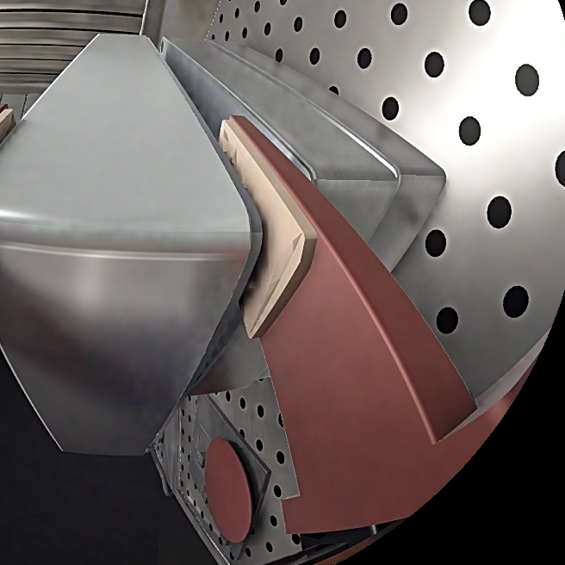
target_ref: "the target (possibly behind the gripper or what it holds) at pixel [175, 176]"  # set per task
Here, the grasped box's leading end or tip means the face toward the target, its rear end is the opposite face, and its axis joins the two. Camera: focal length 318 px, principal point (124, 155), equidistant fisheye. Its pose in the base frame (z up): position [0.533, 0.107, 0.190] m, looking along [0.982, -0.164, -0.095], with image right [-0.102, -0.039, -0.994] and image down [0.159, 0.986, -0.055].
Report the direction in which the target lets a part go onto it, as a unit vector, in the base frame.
[0.00, 0.00, -1.00]
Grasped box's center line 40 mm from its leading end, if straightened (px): (83, 193)
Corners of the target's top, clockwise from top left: (161, 35), (319, 177), (184, 399), (142, 175)
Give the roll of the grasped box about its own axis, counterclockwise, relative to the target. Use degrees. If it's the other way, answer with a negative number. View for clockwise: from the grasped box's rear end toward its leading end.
2
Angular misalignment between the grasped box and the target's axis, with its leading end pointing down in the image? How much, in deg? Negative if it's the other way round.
0
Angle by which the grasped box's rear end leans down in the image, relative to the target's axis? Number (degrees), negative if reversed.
0
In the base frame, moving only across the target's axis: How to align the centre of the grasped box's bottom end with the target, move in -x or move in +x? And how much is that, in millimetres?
Unclear from this view: somewhere between 23.0 mm +x and 34.0 mm +x. A closer look or another angle would help.
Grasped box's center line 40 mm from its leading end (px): (83, 193)
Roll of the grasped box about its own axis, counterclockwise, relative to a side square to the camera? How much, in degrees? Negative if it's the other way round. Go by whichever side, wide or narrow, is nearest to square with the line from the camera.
-34
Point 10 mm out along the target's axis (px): (161, 175)
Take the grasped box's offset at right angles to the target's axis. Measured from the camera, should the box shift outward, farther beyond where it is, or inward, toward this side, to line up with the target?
Outward
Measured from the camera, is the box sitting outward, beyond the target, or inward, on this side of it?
Inward
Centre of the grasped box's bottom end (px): (151, 196)
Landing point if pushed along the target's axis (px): (188, 197)
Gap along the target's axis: 22.5 mm
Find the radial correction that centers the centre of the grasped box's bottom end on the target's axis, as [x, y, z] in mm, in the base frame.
[30.8, -15.7, 0.0]
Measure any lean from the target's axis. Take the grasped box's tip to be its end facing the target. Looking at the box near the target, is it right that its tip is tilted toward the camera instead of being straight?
Yes
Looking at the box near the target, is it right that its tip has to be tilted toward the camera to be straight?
No
